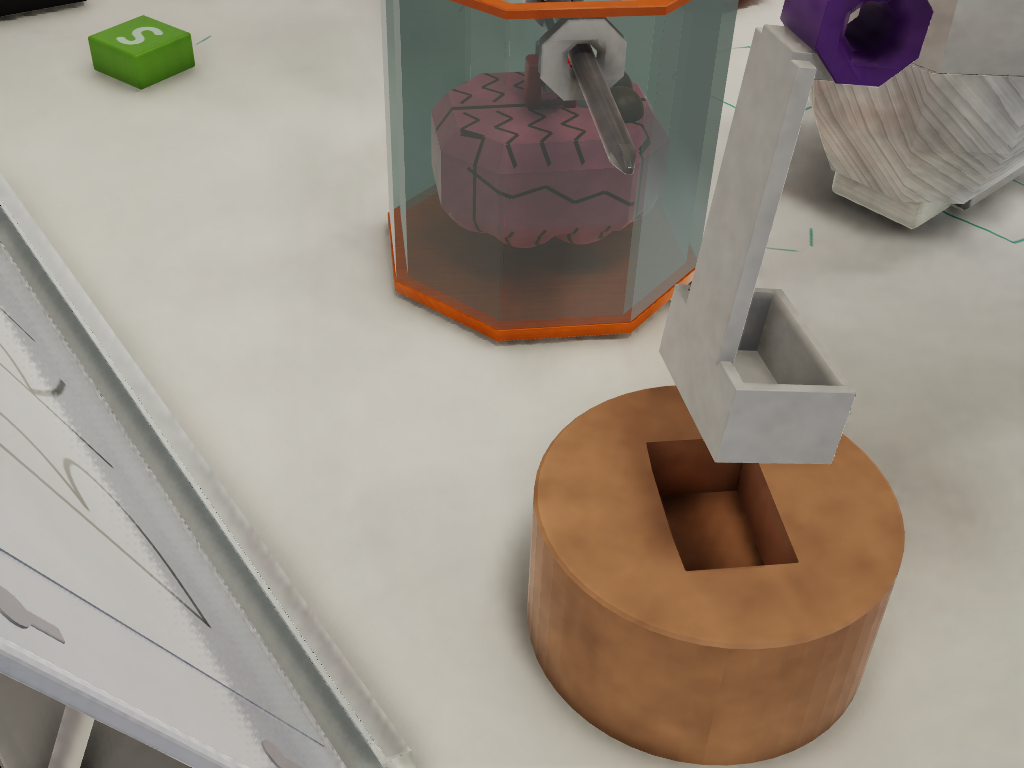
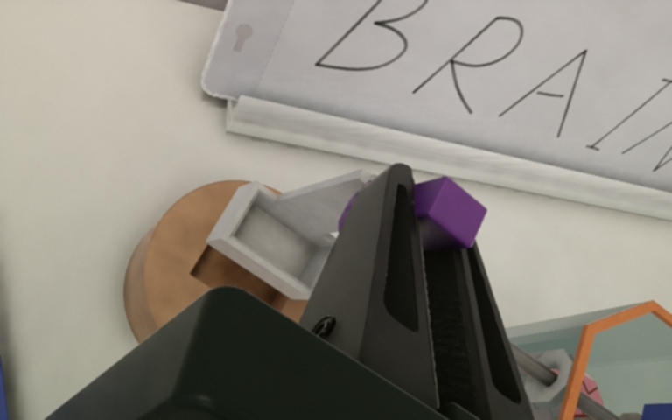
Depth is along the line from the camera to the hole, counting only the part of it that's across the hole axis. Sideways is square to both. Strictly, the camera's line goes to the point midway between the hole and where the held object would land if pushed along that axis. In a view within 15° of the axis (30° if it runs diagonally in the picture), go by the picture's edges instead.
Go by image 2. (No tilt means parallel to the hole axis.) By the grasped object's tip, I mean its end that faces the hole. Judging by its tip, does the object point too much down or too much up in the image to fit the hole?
up
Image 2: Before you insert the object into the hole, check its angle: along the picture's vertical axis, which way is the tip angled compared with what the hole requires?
Up
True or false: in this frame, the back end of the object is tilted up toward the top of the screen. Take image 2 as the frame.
False
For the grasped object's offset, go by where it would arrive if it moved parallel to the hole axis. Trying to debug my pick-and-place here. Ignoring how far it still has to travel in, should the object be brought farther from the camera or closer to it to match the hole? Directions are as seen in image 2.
Farther
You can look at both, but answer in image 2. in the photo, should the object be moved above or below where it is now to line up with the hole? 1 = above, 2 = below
2
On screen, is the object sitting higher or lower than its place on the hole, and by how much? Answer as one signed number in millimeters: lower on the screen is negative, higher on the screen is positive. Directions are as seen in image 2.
+6.5 mm
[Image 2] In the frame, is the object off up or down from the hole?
up
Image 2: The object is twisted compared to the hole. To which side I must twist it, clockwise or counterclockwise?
Clockwise
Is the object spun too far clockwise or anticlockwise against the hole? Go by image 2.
anticlockwise
